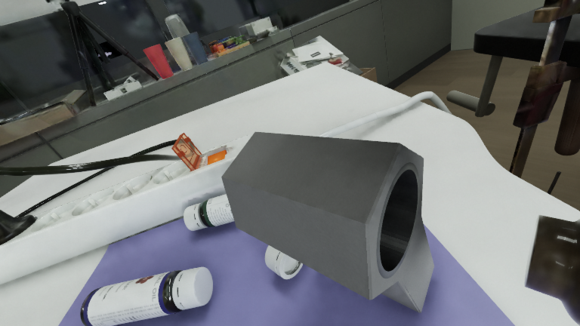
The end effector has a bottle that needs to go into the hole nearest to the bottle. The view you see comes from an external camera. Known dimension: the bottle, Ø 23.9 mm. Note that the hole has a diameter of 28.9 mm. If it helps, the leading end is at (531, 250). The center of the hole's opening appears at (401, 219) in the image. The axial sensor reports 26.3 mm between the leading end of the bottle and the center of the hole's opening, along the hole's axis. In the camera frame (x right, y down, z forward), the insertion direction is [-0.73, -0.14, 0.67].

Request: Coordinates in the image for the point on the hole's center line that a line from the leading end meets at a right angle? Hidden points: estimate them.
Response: (532, 257)
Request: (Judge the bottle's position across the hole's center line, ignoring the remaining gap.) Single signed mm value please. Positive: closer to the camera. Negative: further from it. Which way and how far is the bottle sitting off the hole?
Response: -3.5
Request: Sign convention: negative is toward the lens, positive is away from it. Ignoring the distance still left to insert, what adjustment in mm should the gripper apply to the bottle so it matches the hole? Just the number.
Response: -3.5
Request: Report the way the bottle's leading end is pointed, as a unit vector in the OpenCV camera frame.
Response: [-0.71, -0.15, 0.69]
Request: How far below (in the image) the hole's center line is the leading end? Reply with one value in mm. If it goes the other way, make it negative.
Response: -1.4
